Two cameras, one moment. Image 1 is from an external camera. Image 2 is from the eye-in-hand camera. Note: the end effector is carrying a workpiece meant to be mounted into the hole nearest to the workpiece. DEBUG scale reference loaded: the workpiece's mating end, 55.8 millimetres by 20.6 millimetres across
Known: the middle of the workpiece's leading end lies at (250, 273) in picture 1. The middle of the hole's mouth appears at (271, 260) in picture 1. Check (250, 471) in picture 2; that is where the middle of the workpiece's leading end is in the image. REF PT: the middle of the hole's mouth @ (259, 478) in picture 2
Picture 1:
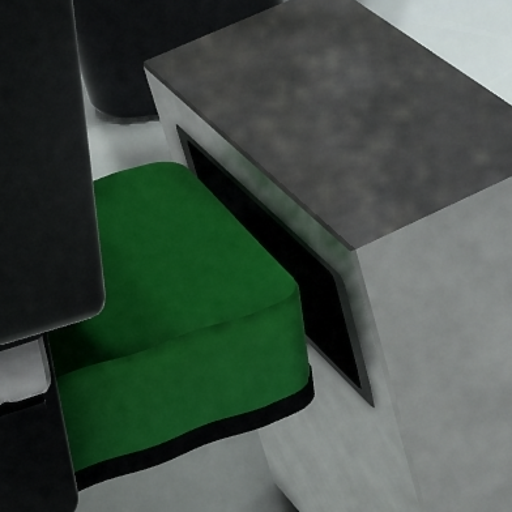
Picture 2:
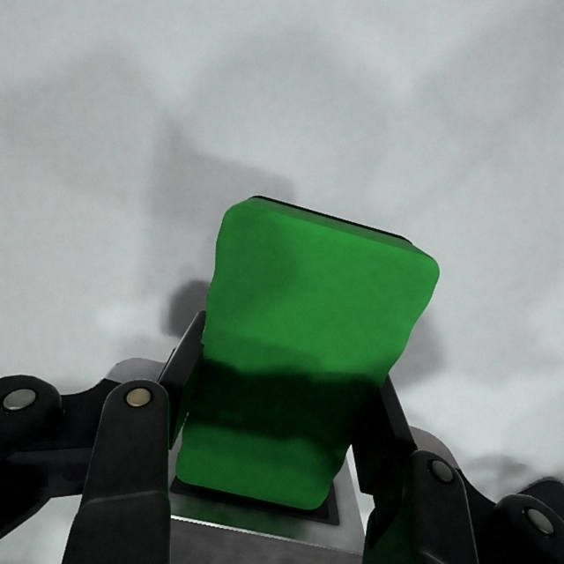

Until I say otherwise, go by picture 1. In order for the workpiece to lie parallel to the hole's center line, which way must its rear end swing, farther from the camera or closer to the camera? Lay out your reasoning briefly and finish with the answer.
Leading end at (250, 273)
30 mm back along its center line: (68, 334)
If it were straight, that would be at (75, 354)
The difference has a component of 1.2 px closer to the camera
At about 0.94 px/mm, that's 1.2 / 0.94 = 1.3 mm
Its rear end leans asin(1.3 / 30) = 2° that way, so its leading end points farther from the camera
Answer: farther
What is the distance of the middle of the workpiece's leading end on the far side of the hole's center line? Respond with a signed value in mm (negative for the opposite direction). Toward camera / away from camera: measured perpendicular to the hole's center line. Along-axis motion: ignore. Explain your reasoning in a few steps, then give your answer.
Picture 1: leading end at (250, 273), hole at (271, 260)
Picture 2: leading end at (250, 471), hole at (259, 478)
Let g be the gap along the axis, d the offset away from picture 1's camera, and s the offset downward in picture 1
s ≈ 0.5 mm
In picture 1 it looks 3.8 mm out along the axis: 0.97 g + 0.24 d = 3.8
In picture 2 it looks -4.2 mm across the axis (right is positive): 0.74 d - 0.68 s = -4.2
Solving: g = 5.2 mm, d = -5.2 mm
Answer: -5.2
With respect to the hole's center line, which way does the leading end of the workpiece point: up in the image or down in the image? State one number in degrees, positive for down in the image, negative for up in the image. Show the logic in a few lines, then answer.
Leading end at (250, 273)
30 mm back along its center line: (68, 334)
If it were straight, that would be at (75, 354)
The difference has a component of 21.3 px up in the image
At about 6.61 px/mm, that's 21.3 / 6.61 = 3.2 mm
Its rear end leans asin(3.2 / 30) = 6° that way, so its leading end points down in the image
Answer: +6
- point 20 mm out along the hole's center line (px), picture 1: (158, 312)
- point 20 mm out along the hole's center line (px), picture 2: (270, 440)
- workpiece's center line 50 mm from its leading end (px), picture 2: (283, 374)
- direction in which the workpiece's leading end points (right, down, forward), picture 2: [-0.27, 0.89, 0.38]
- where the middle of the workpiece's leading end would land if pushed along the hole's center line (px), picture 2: (247, 481)
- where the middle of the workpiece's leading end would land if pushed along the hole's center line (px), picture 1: (279, 259)
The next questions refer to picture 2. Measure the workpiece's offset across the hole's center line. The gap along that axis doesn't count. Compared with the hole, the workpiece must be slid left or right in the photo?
Right
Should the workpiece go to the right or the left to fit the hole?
It should go to the right.
